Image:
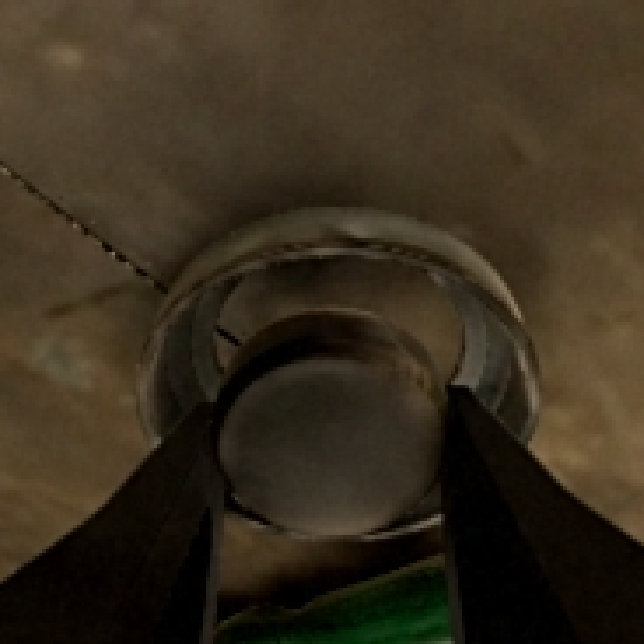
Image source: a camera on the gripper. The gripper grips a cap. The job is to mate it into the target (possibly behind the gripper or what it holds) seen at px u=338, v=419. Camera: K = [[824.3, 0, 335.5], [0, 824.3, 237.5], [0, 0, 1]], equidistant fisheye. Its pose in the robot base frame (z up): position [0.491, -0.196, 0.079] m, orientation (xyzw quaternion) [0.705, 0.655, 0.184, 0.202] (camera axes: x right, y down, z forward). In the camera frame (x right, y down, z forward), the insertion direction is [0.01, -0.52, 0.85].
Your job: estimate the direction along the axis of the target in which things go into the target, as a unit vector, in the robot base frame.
[0.00, 0.00, -1.00]
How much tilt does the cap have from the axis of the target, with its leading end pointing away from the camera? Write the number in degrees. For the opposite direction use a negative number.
10
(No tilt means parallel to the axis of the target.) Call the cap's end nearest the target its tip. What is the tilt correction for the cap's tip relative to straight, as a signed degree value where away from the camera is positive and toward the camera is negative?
-10°
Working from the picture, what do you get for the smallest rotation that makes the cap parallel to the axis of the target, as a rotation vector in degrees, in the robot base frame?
[1, 10, 0]
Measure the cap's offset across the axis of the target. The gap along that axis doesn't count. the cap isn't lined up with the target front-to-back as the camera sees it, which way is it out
forward, toward the camera
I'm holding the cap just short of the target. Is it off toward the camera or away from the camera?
It's off toward the camera.
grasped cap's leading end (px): (331, 407)
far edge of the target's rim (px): (337, 537)
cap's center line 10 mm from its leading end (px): (331, 449)
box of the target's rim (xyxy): [147, 257, 531, 536]
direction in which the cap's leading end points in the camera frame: [0.00, -0.37, 0.93]
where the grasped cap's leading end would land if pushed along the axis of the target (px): (332, 373)
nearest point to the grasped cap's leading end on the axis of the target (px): (338, 453)
